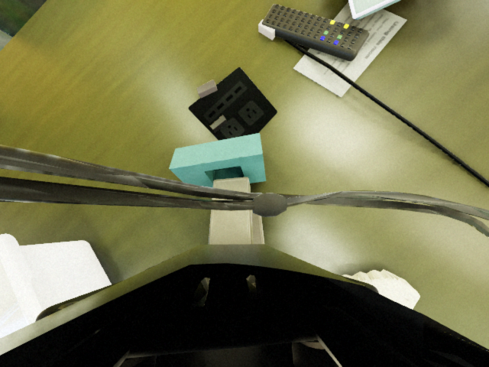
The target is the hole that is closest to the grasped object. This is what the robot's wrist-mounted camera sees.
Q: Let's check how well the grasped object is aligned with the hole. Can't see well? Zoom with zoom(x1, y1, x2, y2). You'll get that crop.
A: zoom(170, 140, 300, 270)
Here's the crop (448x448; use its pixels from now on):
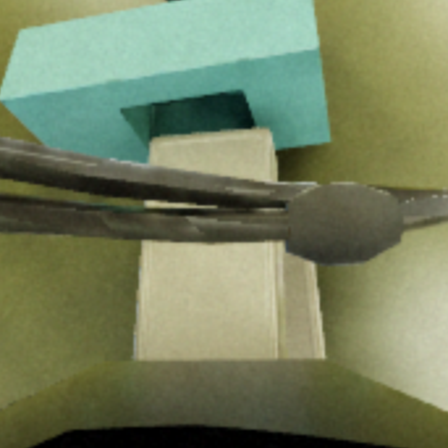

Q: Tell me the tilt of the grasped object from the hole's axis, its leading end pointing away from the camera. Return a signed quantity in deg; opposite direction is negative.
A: -6.1

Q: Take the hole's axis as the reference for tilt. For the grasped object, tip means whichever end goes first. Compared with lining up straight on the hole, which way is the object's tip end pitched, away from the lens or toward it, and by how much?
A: Toward the lens, 6.1°

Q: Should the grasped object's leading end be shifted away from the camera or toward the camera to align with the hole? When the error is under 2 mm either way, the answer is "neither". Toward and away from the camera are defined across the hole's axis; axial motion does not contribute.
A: toward

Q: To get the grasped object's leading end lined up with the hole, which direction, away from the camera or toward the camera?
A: toward

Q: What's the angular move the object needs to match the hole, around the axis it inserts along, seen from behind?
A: 4.0 degrees counterclockwise

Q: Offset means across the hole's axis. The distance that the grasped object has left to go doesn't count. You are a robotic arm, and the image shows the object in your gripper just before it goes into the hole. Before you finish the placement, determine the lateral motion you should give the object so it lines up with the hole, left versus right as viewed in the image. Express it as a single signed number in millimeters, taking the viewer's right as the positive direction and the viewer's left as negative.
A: -10.0 mm

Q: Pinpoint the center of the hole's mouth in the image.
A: [191, 122]

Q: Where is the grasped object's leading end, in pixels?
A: [216, 147]

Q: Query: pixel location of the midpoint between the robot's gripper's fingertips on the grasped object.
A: [204, 446]

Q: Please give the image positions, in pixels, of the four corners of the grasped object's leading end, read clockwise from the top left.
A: [150, 136], [269, 125], [276, 158], [170, 166]

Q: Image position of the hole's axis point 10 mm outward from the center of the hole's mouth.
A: [190, 143]

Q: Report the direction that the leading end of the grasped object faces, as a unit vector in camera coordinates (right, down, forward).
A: [-0.03, -0.89, 0.45]

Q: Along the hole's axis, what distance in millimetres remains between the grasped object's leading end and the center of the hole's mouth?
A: 6.9 mm

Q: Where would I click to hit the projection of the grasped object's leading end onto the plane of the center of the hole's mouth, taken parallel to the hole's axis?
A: [216, 133]
